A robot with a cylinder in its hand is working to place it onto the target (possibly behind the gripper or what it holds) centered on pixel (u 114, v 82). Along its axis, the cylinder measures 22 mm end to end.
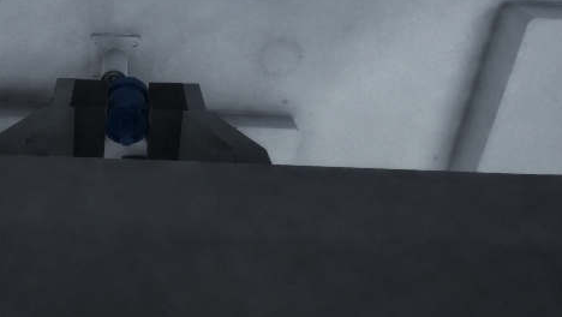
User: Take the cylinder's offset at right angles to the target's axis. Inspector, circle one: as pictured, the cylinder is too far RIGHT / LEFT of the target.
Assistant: Right
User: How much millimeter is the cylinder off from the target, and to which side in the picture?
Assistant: 3.9 mm to the right
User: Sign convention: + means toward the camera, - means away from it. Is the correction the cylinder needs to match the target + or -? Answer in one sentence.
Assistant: The correction is +.
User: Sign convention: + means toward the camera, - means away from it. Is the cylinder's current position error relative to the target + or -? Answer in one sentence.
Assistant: The error is -.
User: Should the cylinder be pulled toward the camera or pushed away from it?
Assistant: pulled
